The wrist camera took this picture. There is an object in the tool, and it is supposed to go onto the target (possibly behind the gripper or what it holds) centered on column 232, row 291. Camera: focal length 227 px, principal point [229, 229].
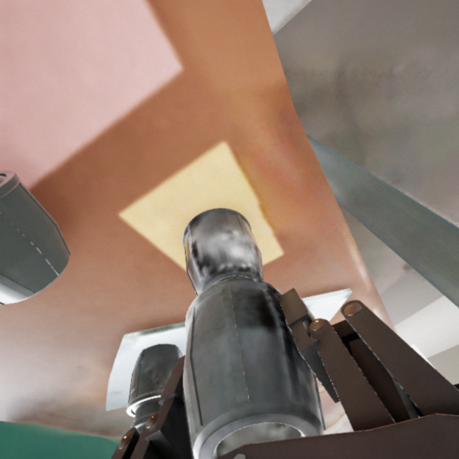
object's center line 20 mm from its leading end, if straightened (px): [251, 370]
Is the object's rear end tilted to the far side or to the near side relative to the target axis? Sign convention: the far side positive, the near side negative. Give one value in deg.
-18
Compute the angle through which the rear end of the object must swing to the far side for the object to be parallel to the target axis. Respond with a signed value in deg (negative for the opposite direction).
18
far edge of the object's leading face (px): [247, 359]
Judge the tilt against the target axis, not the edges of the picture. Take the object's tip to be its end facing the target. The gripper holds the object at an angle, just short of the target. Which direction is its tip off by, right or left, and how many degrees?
Right, 4 degrees
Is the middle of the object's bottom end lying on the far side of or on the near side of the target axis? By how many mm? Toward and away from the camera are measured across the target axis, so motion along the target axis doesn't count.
near side, 4.2 mm
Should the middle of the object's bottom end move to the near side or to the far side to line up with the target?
far side
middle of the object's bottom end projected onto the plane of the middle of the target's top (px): [229, 287]
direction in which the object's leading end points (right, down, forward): [-0.08, -0.35, 0.93]
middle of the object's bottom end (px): [238, 322]
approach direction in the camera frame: [-0.20, -0.60, 0.78]
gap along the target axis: 19.6 mm
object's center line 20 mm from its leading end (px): [245, 362]
